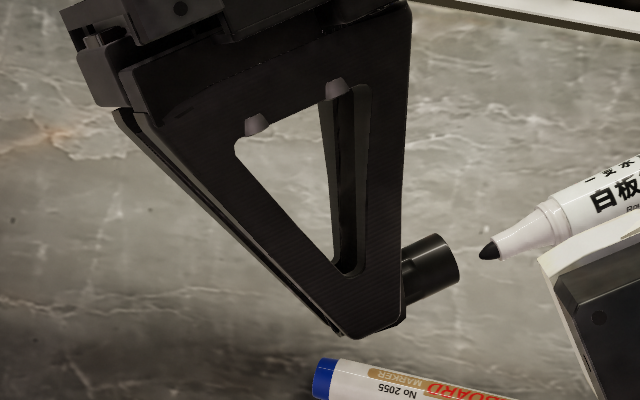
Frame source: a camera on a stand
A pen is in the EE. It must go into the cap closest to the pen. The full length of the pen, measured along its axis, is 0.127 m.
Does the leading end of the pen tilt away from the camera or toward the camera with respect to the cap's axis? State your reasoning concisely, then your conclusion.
Leading end at [479, 257]
30 mm back along its center line: [581, 210]
If it were straight, that would be at [577, 209]
The difference has a component of 3.0 px toward the camera
At about 1.41 px/mm, that's 3.0 / 1.41 = 2.1 mm
Its back end leans asin(2.1 / 30) = 4° that way, so its leading end points away from the camera
Final answer: away

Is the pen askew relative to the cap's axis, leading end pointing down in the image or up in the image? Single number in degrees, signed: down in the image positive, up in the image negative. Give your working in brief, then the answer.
Leading end at [479, 257]
30 mm back along its center line: [581, 210]
If it were straight, that would be at [577, 209]
The difference has a component of 2.0 px down in the image
At about 3.84 px/mm, that's 2.0 / 3.84 = 0.5 mm
Its back end leans asin(0.5 / 30) = 1° that way, so its leading end points up in the image
Final answer: -1

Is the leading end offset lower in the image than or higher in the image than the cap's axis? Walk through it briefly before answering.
Leading end at [479, 257], cap at [446, 257]
Gap along the axis ≈ 8.4 mm
Pushed straight in, it lands at [451, 270]
Its miss has a component of 13.9 px down in the image
Scale that way ≈ 3.91 px/mm
Offset = 13.9 / 3.91 = 3.6 mm
Final answer: lower

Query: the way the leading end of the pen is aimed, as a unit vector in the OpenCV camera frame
[-0.90, 0.40, -0.16]

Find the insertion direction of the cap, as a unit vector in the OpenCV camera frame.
[-0.88, 0.41, -0.23]

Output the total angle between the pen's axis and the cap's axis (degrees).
4°
